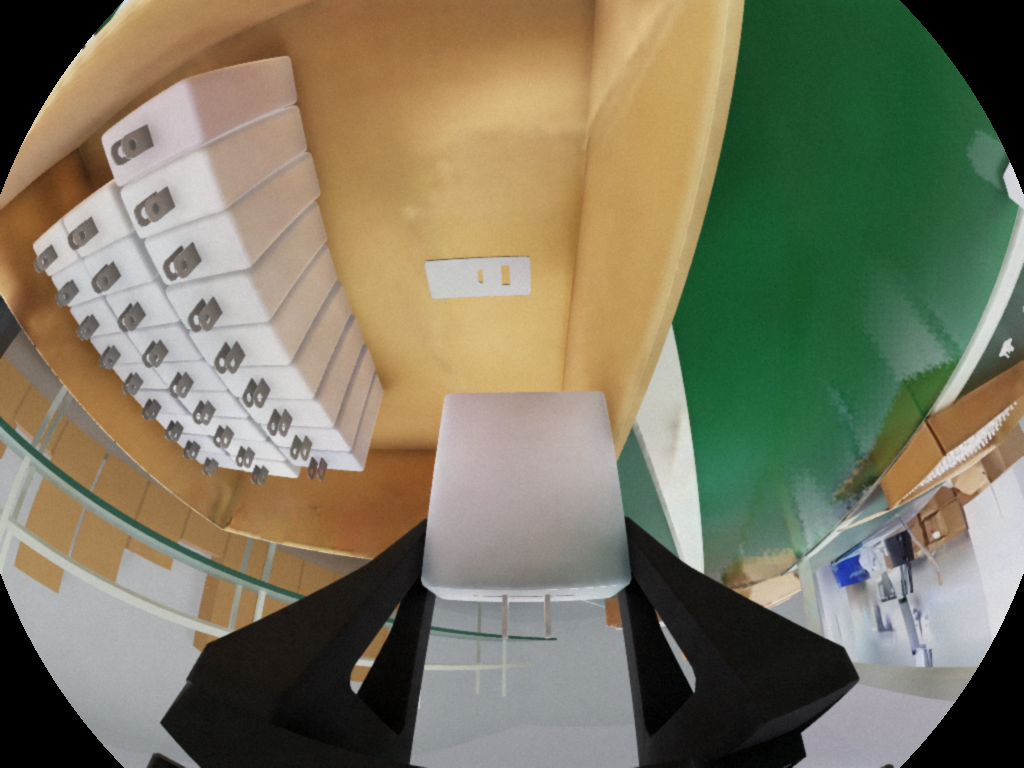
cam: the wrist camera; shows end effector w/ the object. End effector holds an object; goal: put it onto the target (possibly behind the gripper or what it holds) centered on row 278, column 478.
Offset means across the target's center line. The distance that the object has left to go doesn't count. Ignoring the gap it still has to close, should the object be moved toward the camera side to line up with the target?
Yes
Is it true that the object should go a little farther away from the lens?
No
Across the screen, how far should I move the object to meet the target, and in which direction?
21.8 mm to the left
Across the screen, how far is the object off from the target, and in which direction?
21.8 mm to the right
